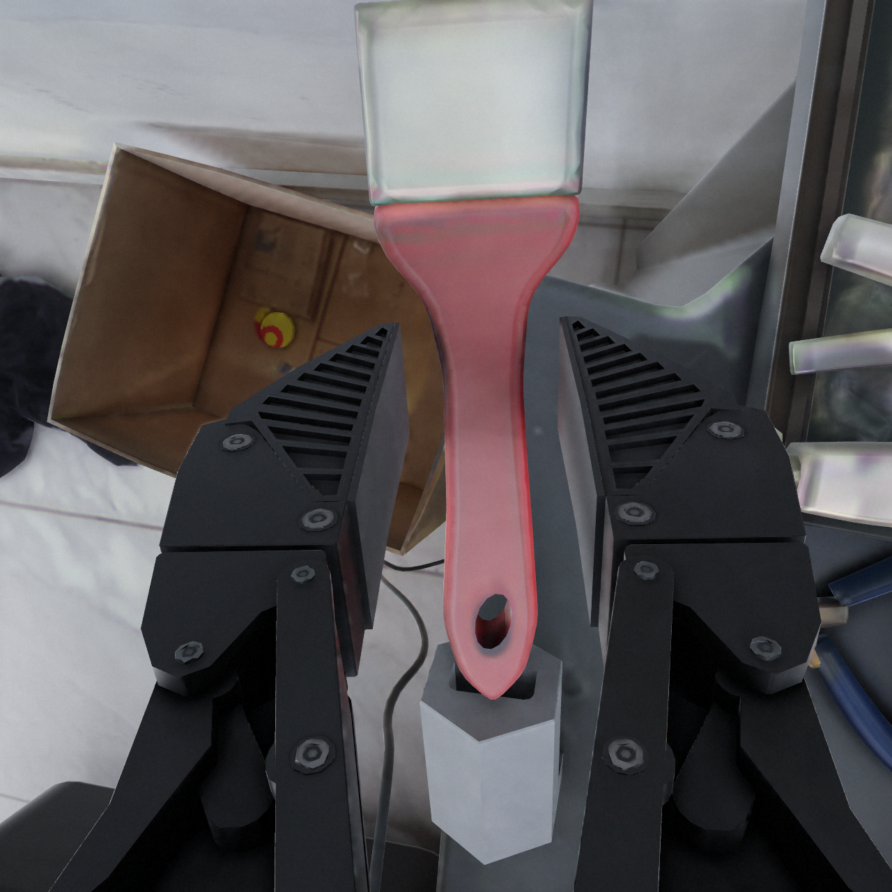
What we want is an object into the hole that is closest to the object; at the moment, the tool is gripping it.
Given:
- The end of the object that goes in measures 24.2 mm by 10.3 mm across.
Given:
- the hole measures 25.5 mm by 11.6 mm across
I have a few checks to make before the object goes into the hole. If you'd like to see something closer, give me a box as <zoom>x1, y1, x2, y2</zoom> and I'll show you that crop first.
<zoom>200, 422, 670, 892</zoom>
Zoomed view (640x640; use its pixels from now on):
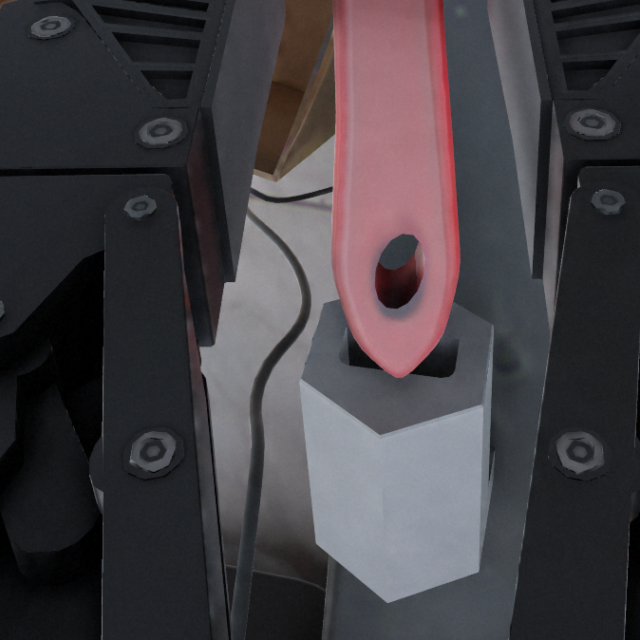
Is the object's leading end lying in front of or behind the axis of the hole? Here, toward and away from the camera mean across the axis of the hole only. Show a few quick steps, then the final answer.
Leading end at [398, 362], hole at [398, 350]
Gap along the axis ≈ 9.5 mm
Pushed straight in, it lands at [399, 394]
Its miss has a component of 43.1 px toward the viewer
Scale that way ≈ 3.71 px/mm
Offset = 43.1 / 3.71 = 11.6 mm
Answer: In front
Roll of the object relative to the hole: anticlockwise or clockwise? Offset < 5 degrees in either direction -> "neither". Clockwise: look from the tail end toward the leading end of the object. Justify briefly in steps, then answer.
Across its leading end, its midline runs from [385, 363] to [411, 362]
Matched to the hole, that would run from [386, 361] to [411, 364]
So it's rolled about 11° anticlockwise
Answer: Anticlockwise
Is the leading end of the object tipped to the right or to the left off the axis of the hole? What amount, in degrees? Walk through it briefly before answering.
Leading end at [398, 362]
50 mm back along its center line: [392, 170]
If it were straight, that would be at [392, 171]
The difference has a component of 0.5 px to the right
At about 5.55 px/mm, that's 0.5 / 5.55 = 0.1 mm
Its tail end leans asin(0.1 / 50) = 0° that way
Answer: 0 degrees
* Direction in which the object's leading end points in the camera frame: [0.05, 0.85, 0.52]
